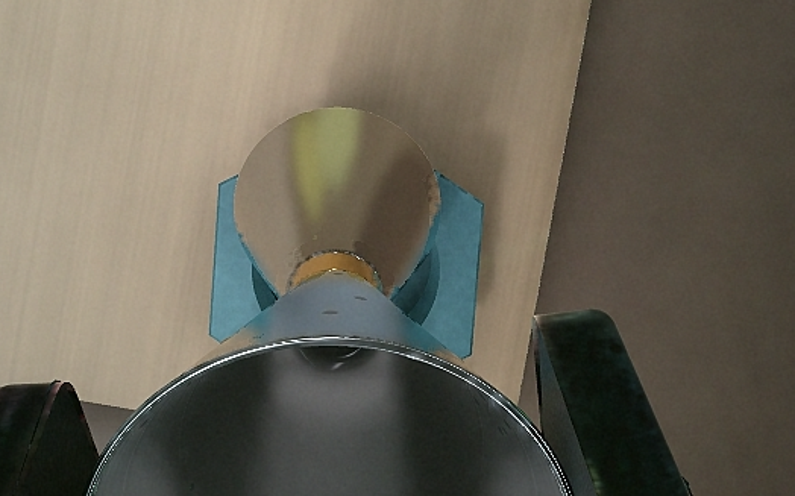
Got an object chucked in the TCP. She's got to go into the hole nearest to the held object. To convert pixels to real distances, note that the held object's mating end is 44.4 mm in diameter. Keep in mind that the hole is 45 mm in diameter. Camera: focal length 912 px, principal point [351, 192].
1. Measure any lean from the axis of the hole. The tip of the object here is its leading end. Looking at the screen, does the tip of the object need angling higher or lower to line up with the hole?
Lower
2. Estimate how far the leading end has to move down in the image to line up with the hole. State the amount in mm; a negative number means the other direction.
+16.2
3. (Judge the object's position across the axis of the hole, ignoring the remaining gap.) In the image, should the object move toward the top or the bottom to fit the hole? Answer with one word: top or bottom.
bottom
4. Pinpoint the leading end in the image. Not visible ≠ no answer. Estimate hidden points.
[337, 209]
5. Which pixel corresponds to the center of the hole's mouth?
[345, 270]
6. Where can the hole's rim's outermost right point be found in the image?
[439, 270]
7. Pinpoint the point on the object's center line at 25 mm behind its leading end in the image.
[336, 247]
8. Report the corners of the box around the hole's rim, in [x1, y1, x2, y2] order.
[252, 176, 439, 362]
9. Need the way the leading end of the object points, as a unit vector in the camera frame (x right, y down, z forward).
[-0.01, -0.27, 0.96]
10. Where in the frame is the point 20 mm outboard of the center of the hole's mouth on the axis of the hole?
[343, 282]
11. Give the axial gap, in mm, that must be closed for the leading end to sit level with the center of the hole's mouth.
Can't tell exactly from nearly end-on: about 13 to 35 mm. A look from the side would help.
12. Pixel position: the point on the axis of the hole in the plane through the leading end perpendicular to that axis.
[343, 284]
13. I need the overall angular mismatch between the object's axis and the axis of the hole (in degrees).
13
